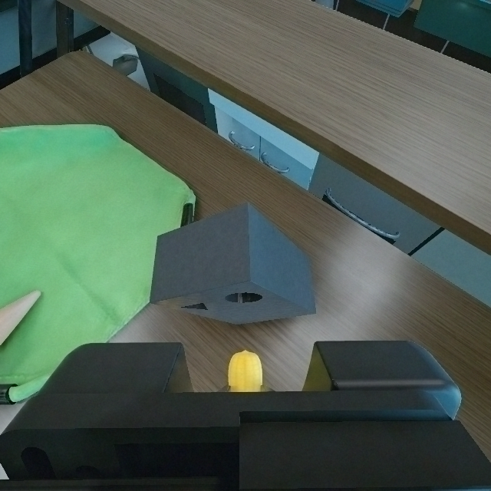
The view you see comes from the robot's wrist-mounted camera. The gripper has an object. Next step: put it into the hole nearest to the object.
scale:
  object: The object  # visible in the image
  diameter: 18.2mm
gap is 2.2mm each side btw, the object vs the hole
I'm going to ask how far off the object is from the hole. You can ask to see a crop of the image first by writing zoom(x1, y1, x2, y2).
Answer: zoom(160, 250, 340, 430)
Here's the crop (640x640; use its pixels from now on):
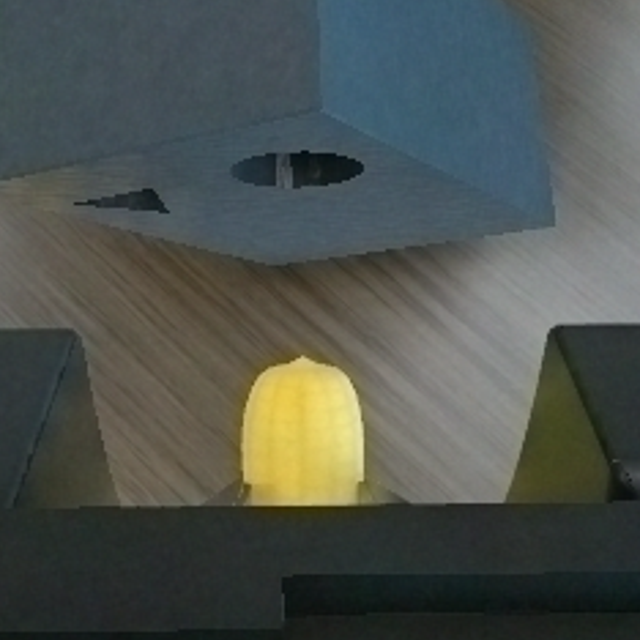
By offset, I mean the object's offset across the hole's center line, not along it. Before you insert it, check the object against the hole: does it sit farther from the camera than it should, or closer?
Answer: Closer
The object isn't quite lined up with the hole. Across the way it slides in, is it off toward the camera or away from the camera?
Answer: toward
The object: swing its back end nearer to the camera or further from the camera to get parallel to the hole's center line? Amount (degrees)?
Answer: 12° nearer
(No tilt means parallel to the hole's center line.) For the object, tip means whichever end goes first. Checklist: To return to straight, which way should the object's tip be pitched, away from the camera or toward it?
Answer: The tip should be pitched 12° away from the camera.
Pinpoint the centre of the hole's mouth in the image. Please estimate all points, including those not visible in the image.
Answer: (296, 170)
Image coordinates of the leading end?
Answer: (301, 356)
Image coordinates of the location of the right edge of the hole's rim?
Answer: (364, 169)
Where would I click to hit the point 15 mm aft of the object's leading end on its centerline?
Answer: (303, 462)
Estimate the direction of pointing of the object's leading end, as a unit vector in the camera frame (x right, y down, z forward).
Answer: [-0.01, -0.97, 0.23]
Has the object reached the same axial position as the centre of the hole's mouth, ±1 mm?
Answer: No
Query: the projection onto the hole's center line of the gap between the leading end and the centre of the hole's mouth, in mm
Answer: 29.5
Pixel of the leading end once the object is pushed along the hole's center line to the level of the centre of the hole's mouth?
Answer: (297, 166)
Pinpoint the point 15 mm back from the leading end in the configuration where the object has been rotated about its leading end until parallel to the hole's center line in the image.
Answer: (304, 465)
